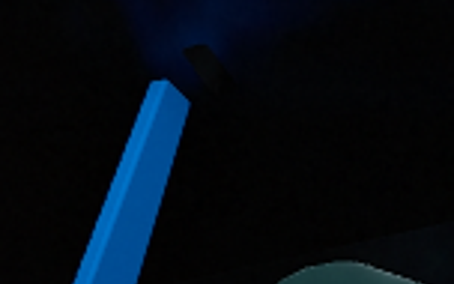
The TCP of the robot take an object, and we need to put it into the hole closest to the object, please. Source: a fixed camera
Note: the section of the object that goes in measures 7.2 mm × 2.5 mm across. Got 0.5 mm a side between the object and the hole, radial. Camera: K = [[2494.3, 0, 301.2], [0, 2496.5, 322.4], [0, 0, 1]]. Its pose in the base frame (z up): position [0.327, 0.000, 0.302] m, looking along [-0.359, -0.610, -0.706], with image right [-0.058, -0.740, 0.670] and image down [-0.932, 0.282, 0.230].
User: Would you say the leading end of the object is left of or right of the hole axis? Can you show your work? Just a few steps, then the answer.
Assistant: Leading end at x=172, y=89, hole at x=210, y=69
Gap along the axis ≈ 1.6 mm
Pushed straight in, it lands at x=174, y=79
Its miss has a component of 31.6 px left
Scale that way ≈ 8.43 px/mm
Offset = 31.6 / 8.43 = 3.7 mm
Answer: Left
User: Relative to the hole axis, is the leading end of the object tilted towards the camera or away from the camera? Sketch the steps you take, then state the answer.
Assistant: Leading end at x=172, y=89
20 mm back along its center line: x=127, y=220
If it were straight, that would be at x=138, y=215
The difference has a component of 8.1 px away from the camera
At about 5.5 px/mm, that's 8.1 / 5.5 = 1.5 mm
Its tail end leans asin(1.5 / 20) = 4° that way, so its leading end points towards the camera
Answer: Towards
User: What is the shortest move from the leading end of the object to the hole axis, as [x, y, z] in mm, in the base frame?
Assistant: [1.5, -2.0, 4.4]
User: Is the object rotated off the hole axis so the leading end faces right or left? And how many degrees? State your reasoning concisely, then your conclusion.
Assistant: Leading end at x=172, y=89
20 mm back along its center line: x=127, y=220
If it were straight, that would be at x=138, y=215
The difference has a component of 9.2 px left
At about 8.77 px/mm, that's 9.2 / 8.77 = 1.0 mm
Its tail end leans asin(1.0 / 20) = 3° that way, so its leading end points right
Answer: Right, 3°
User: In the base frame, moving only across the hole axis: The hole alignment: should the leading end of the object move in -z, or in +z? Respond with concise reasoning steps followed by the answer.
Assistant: Move right ≈ 3.8 mm, along [-0.32, -0.68, 0.66]
Move away from the camera ≈ -3.4 mm, along [-0.81, -0.17, -0.56]
z: 3.8 × 0.66 + -3.4 × -0.56 = 4.4 mm
Answer: +z
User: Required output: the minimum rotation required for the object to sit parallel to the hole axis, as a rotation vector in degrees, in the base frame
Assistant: [4, 3, -1]
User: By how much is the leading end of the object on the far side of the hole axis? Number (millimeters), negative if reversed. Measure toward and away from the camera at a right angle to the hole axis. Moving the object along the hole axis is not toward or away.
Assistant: 3.4
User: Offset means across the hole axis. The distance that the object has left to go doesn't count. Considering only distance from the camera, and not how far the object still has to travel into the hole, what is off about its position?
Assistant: It is too far from the camera
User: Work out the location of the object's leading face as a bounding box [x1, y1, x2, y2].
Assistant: [153, 71, 190, 106]
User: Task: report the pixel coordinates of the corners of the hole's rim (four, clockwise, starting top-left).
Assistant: x=179, y=49, x=205, y=42, x=240, y=89, x=214, y=96
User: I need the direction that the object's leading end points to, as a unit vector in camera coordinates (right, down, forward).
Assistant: [0.23, -0.80, 0.55]
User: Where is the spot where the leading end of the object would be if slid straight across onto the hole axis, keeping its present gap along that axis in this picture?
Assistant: x=207, y=78
